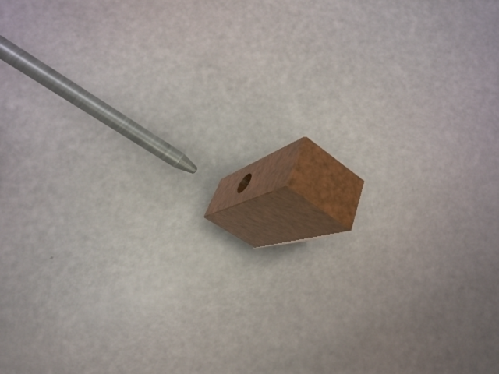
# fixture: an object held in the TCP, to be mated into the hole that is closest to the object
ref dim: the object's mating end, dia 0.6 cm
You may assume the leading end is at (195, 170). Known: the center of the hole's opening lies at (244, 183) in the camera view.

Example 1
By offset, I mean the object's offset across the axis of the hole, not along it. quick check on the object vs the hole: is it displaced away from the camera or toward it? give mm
away from the camera, 2.6 mm

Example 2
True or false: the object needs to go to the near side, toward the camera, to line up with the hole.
True

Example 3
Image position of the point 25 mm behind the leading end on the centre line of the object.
(133, 131)

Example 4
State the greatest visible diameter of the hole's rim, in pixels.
23

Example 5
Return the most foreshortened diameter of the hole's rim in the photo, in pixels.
8

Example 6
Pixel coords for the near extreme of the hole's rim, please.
(247, 185)

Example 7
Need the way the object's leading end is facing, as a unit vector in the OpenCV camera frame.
[0.78, 0.51, 0.36]

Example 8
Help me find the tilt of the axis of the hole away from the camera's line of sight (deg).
70

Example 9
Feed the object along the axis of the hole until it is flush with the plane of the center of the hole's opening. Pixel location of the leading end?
(233, 195)
